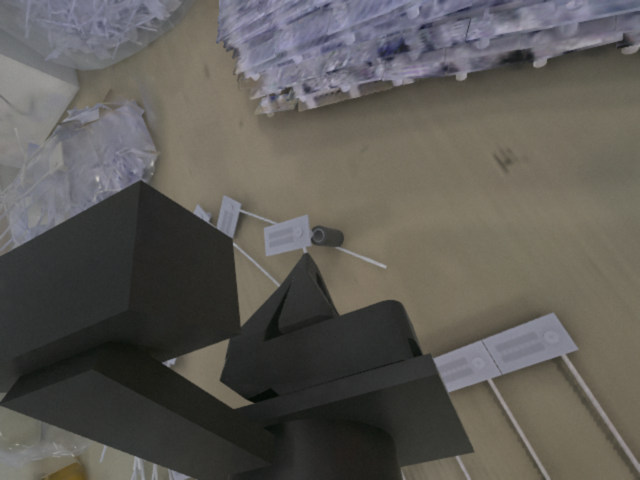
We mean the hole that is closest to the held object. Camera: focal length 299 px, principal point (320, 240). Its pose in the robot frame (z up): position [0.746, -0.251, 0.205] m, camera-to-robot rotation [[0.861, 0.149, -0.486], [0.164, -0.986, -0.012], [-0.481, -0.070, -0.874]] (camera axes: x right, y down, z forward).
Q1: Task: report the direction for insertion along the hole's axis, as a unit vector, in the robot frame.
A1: [0.00, 0.00, -1.00]

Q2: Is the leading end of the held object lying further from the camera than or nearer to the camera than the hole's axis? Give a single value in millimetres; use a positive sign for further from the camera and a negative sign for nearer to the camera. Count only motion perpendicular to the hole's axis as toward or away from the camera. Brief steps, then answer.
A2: Leading end at (309, 234), hole at (318, 235)
Gap along the axis ≈ 11.5 mm
Pushed straight in, it lands at (317, 235)
Its miss has a component of 0.6 px further from the camera
Scale that way ≈ 1.24 px/mm
Offset = 0.6 / 1.24 = 0.5 mm
Answer: 0.5

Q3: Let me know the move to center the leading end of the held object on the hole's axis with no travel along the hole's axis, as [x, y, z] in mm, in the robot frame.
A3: [0.5, 0.3, 0.0]

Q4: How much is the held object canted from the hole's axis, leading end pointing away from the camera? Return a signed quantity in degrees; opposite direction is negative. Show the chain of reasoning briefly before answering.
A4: Leading end at (309, 234)
10 mm back along its center line: (299, 232)
If it were straight, that would be at (301, 233)
The difference has a component of 1.4 px further from the camera
At about 1.31 px/mm, that's 1.4 / 1.31 = 1.1 mm
Its tail end leans asin(1.1 / 10) = 6° that way, so its leading end points nearer to the camera
Answer: -6

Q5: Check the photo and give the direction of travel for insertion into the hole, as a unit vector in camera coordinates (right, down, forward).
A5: [0.48, 0.07, 0.87]

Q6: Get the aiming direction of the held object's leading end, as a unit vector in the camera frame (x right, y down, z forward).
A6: [0.57, 0.10, 0.82]
